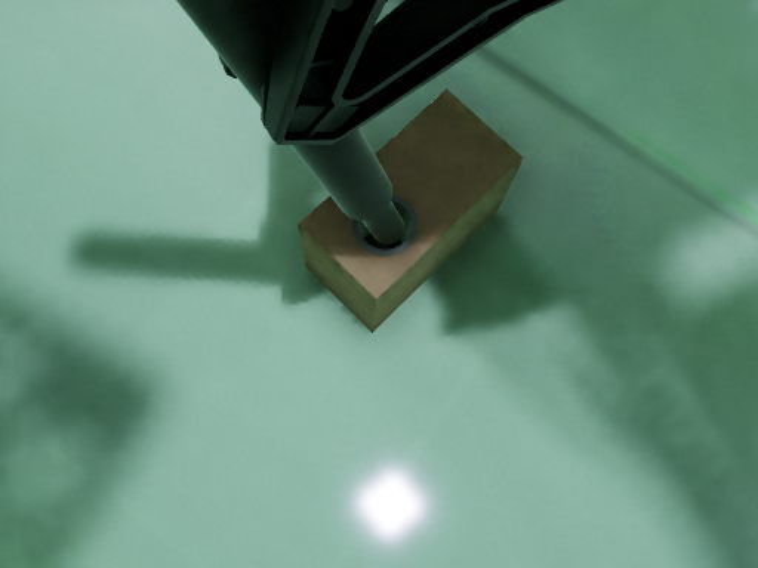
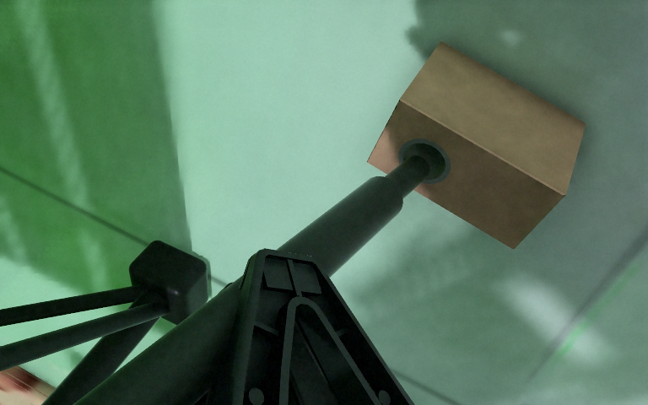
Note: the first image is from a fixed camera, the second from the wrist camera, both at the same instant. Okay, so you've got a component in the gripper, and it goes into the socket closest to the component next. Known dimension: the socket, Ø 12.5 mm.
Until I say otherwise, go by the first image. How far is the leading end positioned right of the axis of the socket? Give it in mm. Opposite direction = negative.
1
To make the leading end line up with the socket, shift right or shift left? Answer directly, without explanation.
Left
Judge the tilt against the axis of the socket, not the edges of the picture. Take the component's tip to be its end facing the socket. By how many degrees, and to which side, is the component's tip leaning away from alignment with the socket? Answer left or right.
15 degrees, right
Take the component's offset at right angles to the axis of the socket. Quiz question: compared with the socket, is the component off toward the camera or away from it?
Toward it
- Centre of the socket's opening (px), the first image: (384, 224)
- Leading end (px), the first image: (389, 229)
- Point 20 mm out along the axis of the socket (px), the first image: (388, 193)
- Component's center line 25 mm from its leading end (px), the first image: (363, 191)
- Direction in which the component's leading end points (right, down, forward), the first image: [0.22, 0.25, 0.94]
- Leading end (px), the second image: (418, 167)
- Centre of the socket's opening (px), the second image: (423, 161)
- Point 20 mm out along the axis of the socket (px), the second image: (399, 204)
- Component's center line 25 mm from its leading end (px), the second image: (379, 200)
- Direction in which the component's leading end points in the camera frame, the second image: [0.52, -0.38, 0.77]
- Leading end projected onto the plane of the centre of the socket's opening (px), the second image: (419, 164)
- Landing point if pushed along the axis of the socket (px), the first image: (388, 231)
